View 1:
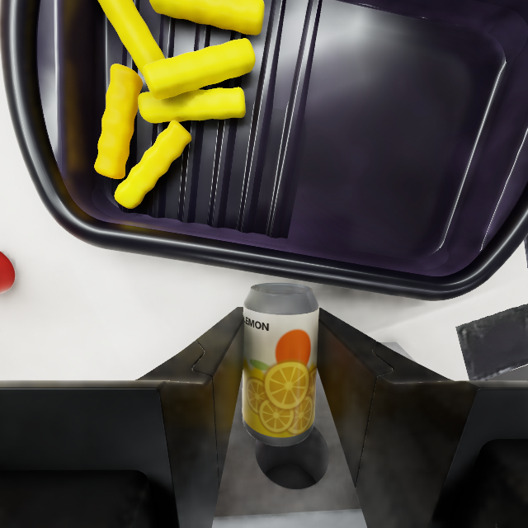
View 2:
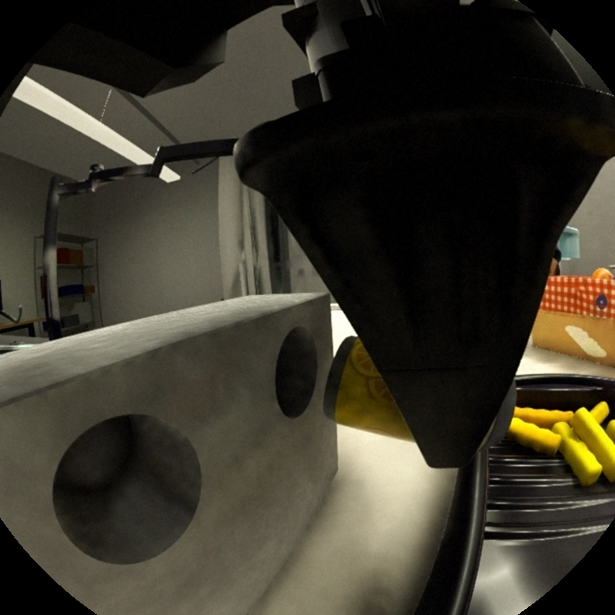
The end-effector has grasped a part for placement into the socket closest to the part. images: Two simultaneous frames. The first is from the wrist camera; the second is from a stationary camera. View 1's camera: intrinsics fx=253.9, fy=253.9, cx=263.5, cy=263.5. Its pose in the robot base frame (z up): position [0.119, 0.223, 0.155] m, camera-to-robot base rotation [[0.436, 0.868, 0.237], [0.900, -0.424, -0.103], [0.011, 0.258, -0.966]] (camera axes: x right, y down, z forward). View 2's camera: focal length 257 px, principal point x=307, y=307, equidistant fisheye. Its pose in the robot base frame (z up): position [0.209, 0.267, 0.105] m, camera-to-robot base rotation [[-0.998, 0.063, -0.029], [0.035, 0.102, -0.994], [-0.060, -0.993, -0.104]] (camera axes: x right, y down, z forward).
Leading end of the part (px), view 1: x=277, y=419
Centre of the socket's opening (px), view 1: x=291, y=448
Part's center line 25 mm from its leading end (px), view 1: x=279, y=358
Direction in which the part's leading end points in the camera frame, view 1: [-0.02, 1.00, 0.09]
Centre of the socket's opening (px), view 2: x=299, y=372
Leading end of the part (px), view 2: x=339, y=377
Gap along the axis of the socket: 11.1 mm
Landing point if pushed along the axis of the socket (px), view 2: x=307, y=374
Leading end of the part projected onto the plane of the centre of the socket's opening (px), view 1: x=277, y=441
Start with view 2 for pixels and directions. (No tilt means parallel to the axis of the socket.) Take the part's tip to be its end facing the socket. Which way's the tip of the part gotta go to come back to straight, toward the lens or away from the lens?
Away
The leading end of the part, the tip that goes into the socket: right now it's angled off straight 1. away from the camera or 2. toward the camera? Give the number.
2
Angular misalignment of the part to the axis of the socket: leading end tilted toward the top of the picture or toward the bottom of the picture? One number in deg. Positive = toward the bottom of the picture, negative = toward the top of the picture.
-9
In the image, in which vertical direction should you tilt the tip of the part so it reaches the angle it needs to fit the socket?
Down
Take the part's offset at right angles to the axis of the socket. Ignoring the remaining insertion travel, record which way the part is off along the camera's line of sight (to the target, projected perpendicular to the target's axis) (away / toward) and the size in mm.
Away, 6.1 mm
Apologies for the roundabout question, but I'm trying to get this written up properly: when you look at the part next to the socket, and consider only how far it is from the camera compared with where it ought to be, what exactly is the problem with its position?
It's too far from the camera
